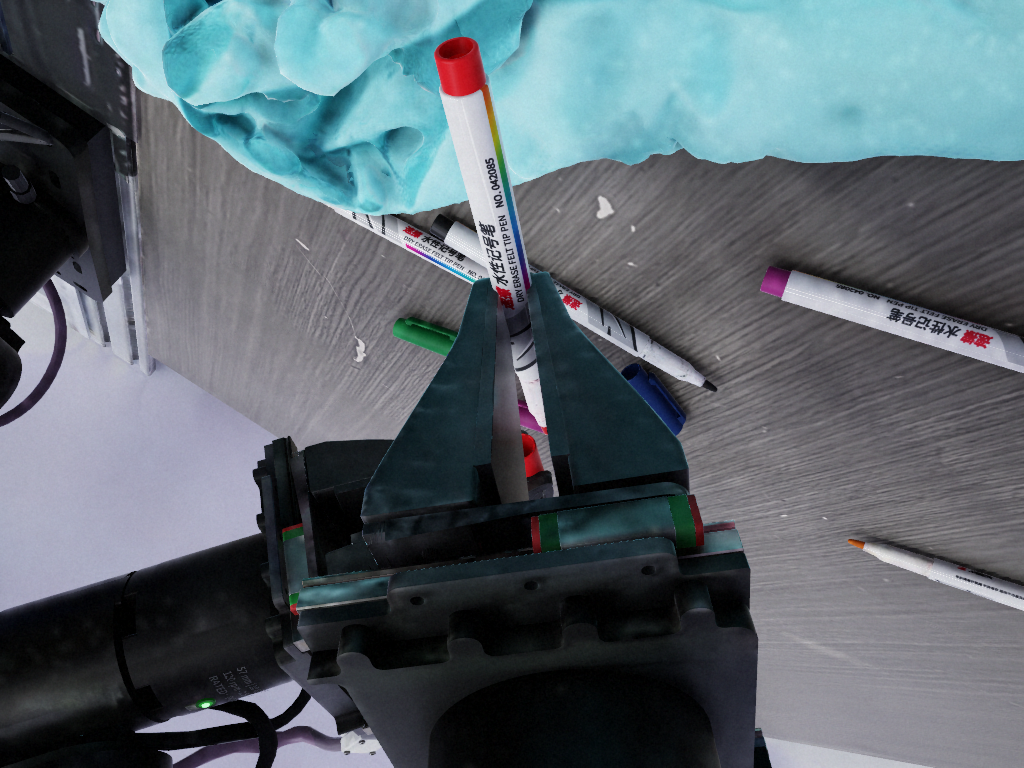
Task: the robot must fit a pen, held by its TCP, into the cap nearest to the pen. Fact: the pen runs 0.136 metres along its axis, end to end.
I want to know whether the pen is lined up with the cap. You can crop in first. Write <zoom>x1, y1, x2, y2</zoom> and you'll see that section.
<zoom>480, 350, 620, 490</zoom>
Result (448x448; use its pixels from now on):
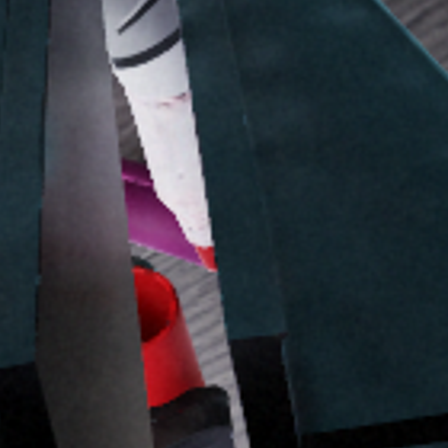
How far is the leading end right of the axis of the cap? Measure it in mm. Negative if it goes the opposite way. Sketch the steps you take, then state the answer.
Leading end at (216, 267), cap at (127, 307)
Gap along the axis ≈ 1.3 mm
Pushed straight in, it lands at (217, 273)
Its miss has a component of 95.7 px right
Scale that way ≈ 9.63 px/mm
Offset = 95.7 / 9.63 = 9.9 mm
Answer: 9.9
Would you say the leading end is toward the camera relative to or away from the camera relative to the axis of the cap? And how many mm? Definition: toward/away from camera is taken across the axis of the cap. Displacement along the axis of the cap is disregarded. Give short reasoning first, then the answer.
Leading end at (216, 267), cap at (127, 307)
Gap along the axis ≈ 1.3 mm
Pushed straight in, it lands at (217, 273)
Its miss has a component of 9.7 px away from the camera
Scale that way ≈ 8.04 px/mm
Offset = 9.7 / 8.04 = 1.2 mm
Answer: Away, 1.2 mm
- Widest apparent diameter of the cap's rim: 88 px
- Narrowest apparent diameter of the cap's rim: 73 px
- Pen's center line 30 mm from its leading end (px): (175, 94)
